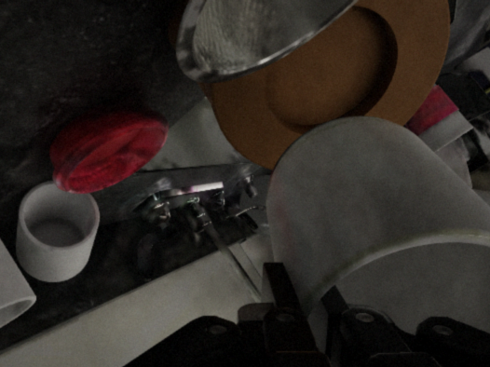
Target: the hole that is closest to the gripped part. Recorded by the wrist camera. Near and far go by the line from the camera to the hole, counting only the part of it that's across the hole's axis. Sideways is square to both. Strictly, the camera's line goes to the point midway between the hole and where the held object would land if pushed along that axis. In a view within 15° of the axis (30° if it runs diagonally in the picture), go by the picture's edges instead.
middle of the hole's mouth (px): (330, 76)
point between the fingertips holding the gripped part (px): (290, 288)
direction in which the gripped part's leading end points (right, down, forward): [-0.01, -0.58, 0.81]
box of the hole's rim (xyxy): [264, 5, 397, 134]
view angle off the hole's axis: 36°
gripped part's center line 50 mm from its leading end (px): (377, 255)

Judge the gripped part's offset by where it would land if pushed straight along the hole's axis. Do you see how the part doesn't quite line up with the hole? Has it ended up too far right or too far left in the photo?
It's ended up too far left.

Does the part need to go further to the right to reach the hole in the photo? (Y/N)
Y
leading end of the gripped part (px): (344, 187)
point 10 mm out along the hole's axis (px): (337, 84)

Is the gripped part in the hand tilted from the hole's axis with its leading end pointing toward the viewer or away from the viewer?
away

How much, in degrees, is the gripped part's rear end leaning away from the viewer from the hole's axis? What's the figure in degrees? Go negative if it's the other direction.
-13
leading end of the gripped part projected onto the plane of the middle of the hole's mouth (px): (290, 98)
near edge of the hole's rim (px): (297, 24)
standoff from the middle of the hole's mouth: 82.9 mm
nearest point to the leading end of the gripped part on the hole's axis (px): (397, 161)
